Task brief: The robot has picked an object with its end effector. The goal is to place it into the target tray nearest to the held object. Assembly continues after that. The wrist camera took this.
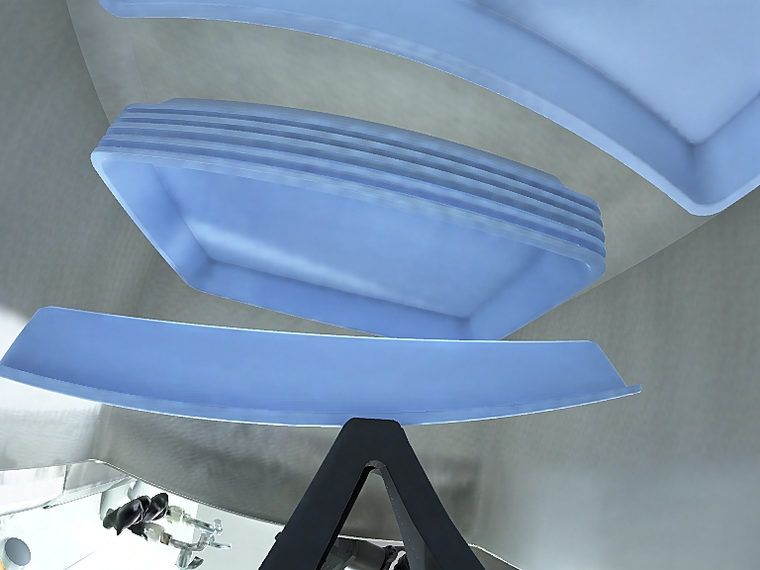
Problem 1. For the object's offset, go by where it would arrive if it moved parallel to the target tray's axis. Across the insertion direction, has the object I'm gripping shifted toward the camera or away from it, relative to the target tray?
It has shifted toward the camera.
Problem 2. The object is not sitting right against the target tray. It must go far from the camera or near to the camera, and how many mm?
Far from the camera, by 15.3 mm.
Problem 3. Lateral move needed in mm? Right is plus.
-12.8 mm
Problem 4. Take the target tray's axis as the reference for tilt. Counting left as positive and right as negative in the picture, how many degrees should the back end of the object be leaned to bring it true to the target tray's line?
12°
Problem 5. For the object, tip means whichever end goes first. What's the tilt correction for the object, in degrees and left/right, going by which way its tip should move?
12° right
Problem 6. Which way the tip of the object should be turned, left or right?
It should be turned to the right.
